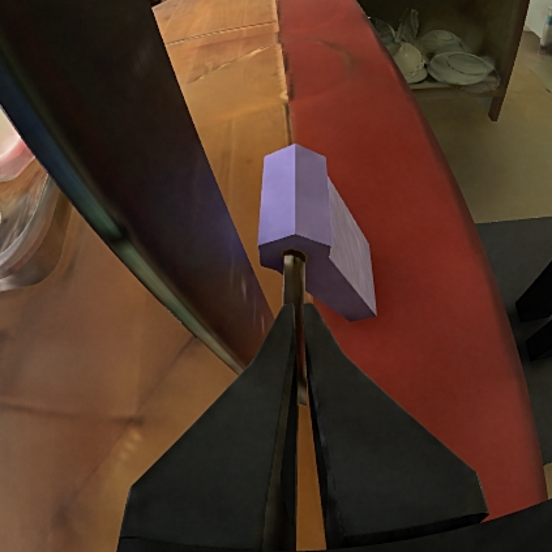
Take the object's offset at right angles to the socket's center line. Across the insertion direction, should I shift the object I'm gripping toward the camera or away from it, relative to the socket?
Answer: I should shift it toward the camera.

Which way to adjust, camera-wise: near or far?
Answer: Near.

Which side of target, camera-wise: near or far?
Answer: Far.
